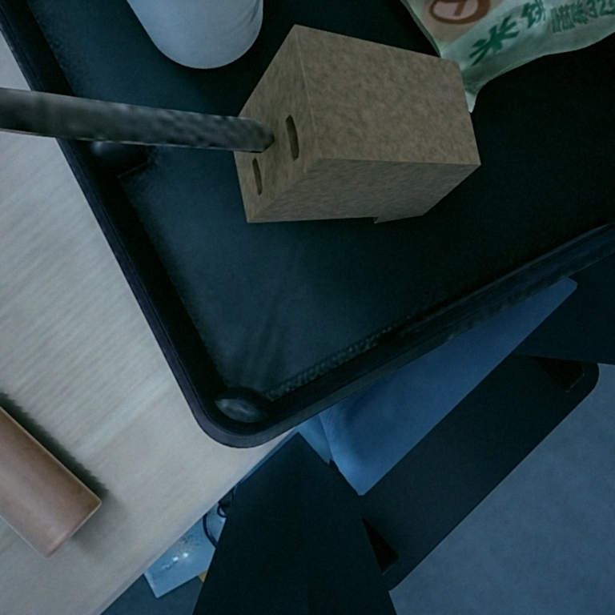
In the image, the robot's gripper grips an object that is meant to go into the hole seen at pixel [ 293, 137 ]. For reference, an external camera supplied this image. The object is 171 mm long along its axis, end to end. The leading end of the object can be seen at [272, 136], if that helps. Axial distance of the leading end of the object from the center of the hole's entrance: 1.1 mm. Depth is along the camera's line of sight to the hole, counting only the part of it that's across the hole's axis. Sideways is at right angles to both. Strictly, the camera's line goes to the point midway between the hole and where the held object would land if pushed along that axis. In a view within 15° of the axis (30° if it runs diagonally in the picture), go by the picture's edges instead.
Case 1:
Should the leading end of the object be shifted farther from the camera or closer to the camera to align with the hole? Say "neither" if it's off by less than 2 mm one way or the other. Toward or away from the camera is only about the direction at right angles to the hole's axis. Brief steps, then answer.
Leading end at [272, 136], hole at [293, 137]
Gap along the axis ≈ 1.1 mm
Pushed straight in, it lands at [276, 136]
Its miss has a component of 16.9 px farther from the camera
Scale that way ≈ 1.68 px/mm
Offset = 16.9 / 1.68 = 10.1 mm
So: Closer
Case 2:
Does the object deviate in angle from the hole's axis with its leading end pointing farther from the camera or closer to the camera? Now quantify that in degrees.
Farther, 4°
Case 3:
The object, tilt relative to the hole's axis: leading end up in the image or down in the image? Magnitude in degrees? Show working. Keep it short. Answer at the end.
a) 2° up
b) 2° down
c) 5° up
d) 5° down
Leading end at [272, 136]
50 mm back along its center line: [75, 116]
If it were straight, that would be at [75, 123]
The difference has a component of 7.2 px up in the image
At about 4.98 px/mm, that's 7.2 / 4.98 = 1.4 mm
Its tail end leans asin(1.4 / 50) = 2° that way, so its leading end points down in the image
So: b
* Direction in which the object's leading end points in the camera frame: [0.82, -0.15, 0.56]
